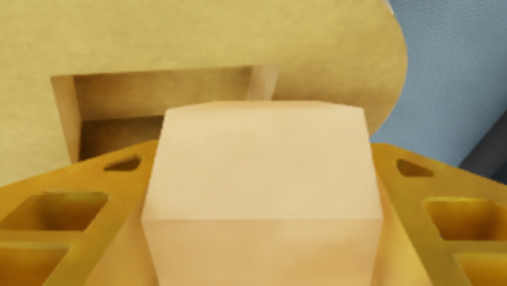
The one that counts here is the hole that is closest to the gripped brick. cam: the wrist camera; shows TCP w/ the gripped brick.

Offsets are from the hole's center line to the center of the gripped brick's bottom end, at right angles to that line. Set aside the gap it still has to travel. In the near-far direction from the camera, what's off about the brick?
It's too far from the camera.

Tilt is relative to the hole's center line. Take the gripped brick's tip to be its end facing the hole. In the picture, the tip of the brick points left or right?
right

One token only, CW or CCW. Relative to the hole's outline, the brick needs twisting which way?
CW

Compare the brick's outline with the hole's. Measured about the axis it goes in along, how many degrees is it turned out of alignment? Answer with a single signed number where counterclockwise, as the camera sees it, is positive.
+9.0 degrees

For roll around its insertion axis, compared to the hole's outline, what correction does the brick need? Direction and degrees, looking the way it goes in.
Clockwise 9.0°

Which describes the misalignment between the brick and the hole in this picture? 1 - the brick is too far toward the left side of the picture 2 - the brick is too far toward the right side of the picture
2

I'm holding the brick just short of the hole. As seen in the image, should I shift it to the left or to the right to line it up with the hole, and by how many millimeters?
To the left, 17.7 mm

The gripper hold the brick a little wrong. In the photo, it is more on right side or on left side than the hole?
Right side

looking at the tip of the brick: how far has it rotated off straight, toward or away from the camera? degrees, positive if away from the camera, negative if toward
+10.8°

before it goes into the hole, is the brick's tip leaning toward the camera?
no
